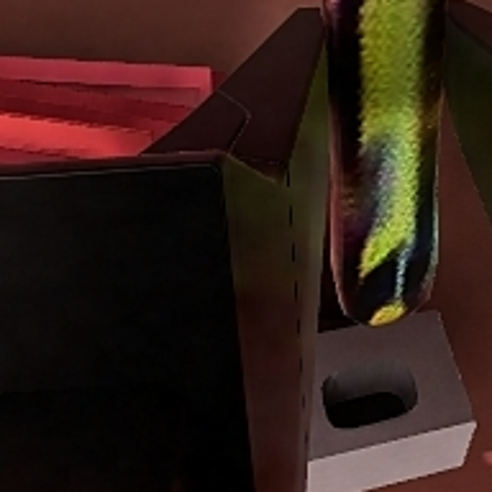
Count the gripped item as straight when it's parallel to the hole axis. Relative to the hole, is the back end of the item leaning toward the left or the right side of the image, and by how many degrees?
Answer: Toward the left side, 5.2 degrees

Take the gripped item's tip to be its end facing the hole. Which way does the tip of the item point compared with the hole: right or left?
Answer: Right

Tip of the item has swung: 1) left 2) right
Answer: 2

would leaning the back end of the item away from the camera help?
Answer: no
